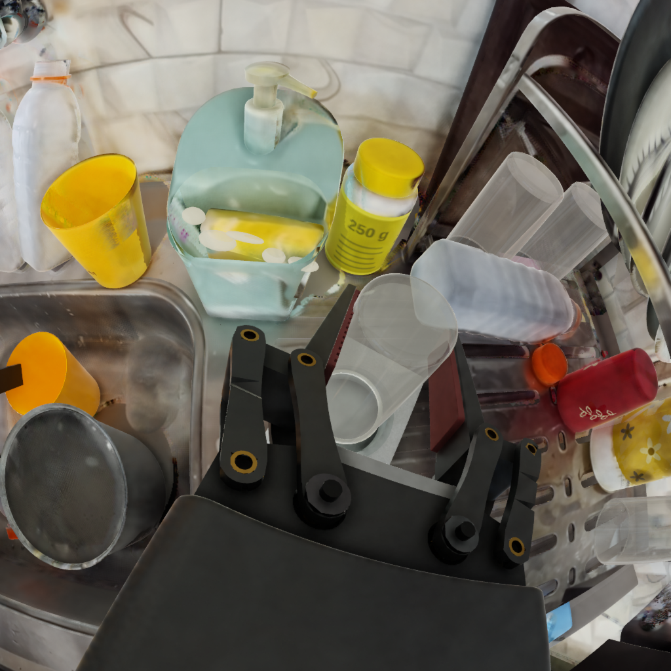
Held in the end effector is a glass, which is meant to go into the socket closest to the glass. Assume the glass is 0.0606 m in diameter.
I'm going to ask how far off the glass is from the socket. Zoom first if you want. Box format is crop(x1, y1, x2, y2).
crop(260, 280, 470, 490)
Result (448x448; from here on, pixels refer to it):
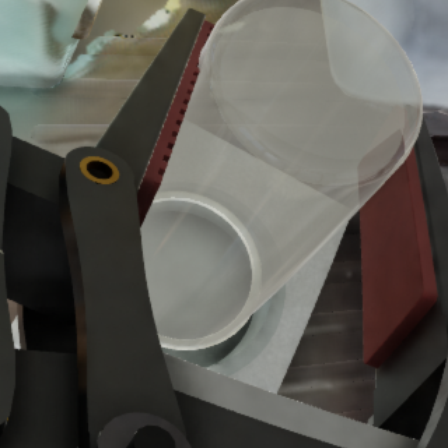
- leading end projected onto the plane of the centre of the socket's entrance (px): (177, 272)
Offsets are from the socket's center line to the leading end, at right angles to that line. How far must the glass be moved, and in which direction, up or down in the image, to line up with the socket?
3.0 mm down
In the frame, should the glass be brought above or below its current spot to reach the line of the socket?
Below
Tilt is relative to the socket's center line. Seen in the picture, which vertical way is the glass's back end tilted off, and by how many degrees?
Up, 6°
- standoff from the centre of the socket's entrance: 4.9 mm
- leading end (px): (180, 269)
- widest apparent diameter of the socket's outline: 178 px
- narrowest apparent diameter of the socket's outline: 170 px
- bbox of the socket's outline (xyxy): [97, 195, 272, 369]
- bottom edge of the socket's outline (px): (187, 369)
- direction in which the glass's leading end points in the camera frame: [-0.21, 0.50, 0.84]
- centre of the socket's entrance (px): (186, 280)
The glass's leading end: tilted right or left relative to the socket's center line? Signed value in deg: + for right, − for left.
-1
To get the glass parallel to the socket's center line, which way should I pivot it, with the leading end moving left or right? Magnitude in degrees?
1° right
